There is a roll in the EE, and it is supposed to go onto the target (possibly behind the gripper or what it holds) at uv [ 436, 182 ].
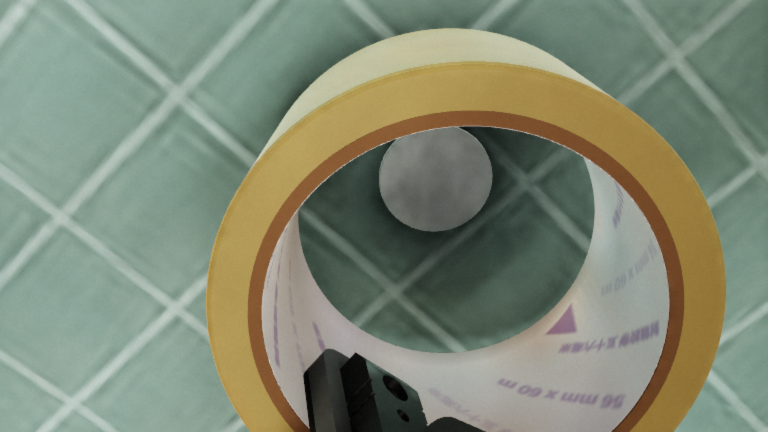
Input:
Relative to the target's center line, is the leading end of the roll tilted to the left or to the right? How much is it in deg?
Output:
1° right
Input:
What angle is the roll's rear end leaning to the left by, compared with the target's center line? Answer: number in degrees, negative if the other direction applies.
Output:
1
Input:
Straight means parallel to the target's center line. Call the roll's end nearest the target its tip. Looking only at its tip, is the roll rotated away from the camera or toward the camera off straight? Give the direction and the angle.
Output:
Away from the camera, 5°
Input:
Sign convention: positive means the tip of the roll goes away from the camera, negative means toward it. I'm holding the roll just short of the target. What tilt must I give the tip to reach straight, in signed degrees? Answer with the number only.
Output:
-5
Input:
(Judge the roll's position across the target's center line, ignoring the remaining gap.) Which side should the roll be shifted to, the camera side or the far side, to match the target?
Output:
The camera side, 8.9 mm.
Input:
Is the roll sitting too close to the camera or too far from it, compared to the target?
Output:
Too far
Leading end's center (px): (445, 222)
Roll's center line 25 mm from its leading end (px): (452, 261)
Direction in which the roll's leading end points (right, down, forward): [0.01, -0.34, 0.94]
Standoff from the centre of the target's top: 4.8 mm
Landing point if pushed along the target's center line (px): (443, 214)
